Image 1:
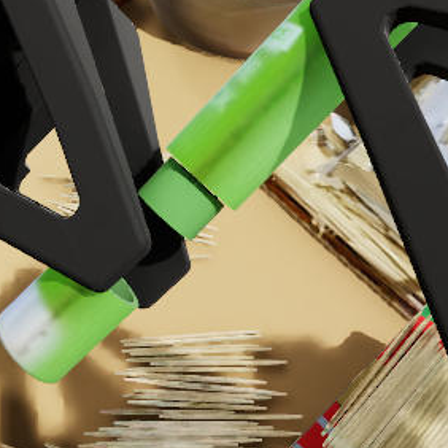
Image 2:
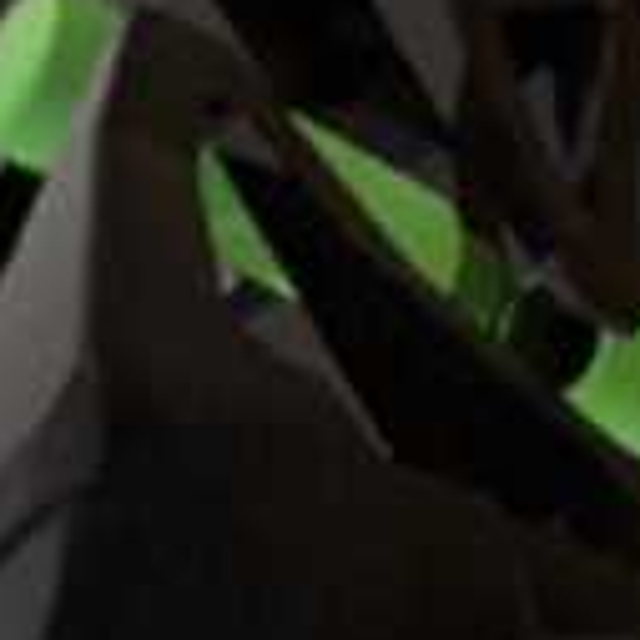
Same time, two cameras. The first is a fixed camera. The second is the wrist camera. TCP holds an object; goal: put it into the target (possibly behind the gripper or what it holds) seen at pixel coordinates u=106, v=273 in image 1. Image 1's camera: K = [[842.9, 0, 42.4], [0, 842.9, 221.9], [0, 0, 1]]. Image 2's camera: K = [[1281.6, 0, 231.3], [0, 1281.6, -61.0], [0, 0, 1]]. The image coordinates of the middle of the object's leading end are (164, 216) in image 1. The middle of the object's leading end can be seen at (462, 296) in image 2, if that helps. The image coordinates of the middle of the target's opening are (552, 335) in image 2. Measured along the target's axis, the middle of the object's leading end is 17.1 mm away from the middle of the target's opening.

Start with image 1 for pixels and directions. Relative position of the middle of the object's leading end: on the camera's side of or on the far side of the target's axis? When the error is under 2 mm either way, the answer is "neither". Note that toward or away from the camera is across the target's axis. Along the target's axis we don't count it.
neither
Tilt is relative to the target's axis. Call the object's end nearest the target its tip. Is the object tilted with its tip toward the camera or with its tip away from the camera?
It's tilted 2° with its tip toward the camera.
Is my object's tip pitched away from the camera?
No.
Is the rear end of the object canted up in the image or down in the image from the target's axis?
Up
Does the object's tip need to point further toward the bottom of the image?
No
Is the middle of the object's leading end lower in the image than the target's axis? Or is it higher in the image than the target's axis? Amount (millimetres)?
Higher, 0.2 mm
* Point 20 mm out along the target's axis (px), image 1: (175, 206)
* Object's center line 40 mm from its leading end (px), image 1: (306, 67)
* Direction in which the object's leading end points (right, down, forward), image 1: [-0.66, 0.72, 0.19]
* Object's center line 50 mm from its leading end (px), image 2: (150, 129)
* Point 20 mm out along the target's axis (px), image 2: (449, 286)
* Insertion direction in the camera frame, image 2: [0.77, 0.45, 0.46]
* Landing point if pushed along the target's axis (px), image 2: (549, 338)
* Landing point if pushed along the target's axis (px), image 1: (105, 273)
